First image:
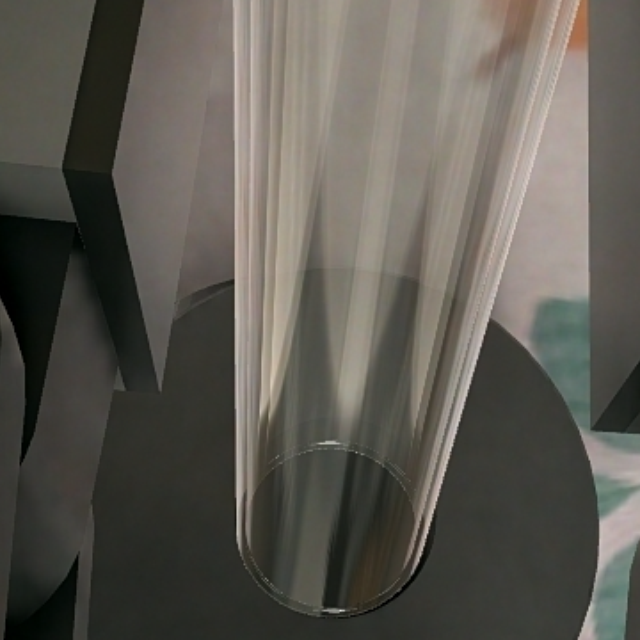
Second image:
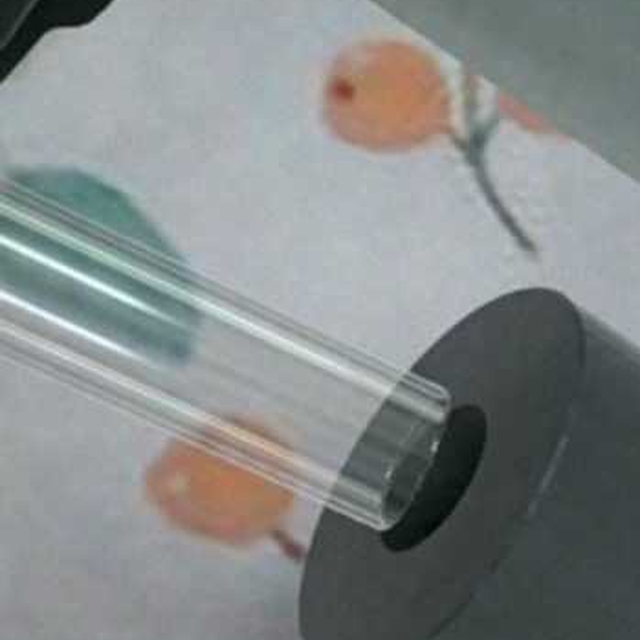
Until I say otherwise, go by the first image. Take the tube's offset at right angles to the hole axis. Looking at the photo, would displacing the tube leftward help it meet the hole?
No
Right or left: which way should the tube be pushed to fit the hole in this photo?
It should be pushed to the right.
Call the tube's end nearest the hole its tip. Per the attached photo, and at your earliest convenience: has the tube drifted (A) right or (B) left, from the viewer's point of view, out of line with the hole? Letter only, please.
B
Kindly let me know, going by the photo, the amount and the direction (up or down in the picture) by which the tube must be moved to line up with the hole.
Up, 2 mm
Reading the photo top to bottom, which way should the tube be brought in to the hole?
Toward the top
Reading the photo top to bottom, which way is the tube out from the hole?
Toward the bottom
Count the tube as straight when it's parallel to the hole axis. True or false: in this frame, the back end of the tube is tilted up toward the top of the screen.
True
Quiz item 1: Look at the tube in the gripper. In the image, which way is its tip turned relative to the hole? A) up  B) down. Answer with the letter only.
B
